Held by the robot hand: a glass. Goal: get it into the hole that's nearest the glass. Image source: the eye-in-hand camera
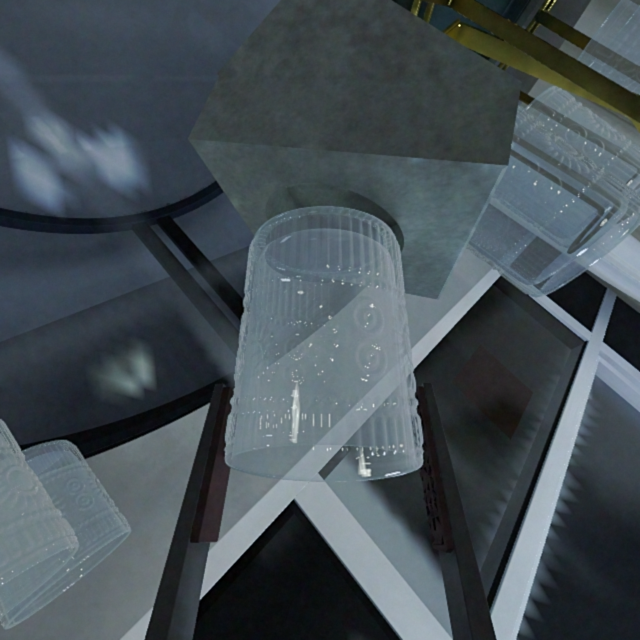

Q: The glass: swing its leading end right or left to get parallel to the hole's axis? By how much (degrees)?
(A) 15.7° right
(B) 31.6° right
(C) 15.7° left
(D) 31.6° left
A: A

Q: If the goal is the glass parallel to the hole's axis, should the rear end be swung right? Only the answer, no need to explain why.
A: No

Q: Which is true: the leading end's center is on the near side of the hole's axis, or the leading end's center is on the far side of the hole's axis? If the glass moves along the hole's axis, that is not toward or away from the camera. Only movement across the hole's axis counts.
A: Near side

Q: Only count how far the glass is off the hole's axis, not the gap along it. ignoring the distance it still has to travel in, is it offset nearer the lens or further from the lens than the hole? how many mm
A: nearer the lens, 7.3 mm

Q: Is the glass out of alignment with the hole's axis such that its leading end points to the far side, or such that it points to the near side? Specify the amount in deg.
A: Far side, 2.4°
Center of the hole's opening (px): [332, 234]
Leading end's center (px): [324, 246]
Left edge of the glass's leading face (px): [253, 241]
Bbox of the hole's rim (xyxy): [265, 182, 404, 268]
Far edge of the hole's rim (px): [323, 262]
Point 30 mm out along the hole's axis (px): [316, 285]
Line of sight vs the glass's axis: 61.4°
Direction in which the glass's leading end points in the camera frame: [0.01, -0.97, 0.26]
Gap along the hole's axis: 12.3 mm
